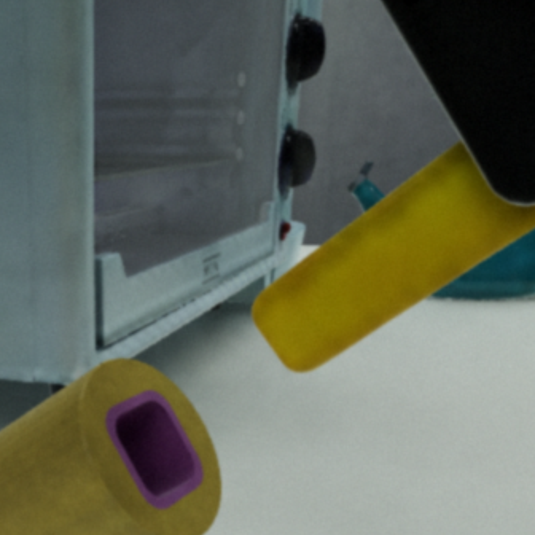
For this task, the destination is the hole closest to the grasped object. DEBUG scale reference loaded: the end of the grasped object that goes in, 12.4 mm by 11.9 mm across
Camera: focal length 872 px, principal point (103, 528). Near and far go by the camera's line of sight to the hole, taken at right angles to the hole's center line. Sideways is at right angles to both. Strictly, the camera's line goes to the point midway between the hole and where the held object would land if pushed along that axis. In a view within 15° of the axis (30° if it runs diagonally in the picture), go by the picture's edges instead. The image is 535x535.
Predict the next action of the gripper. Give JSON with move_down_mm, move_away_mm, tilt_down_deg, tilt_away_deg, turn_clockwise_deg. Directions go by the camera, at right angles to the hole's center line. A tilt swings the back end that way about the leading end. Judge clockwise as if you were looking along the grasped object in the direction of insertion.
{"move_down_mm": 5.1, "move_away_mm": 0.4, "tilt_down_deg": 4, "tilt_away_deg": -1, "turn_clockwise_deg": 7}
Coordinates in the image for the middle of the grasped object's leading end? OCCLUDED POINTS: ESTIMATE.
(278, 336)
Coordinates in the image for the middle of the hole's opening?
(156, 447)
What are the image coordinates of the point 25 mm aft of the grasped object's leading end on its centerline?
(453, 213)
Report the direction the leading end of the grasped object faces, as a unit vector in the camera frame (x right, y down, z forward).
[-0.65, 0.40, 0.65]
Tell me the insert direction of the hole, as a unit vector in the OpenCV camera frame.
[-0.68, 0.33, 0.66]
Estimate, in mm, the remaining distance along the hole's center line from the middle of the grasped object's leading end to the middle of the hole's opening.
25.7 mm
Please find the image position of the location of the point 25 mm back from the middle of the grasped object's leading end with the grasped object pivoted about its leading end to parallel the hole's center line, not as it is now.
(461, 228)
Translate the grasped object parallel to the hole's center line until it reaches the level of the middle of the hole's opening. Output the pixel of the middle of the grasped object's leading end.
(138, 418)
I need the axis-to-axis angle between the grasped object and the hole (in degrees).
4°
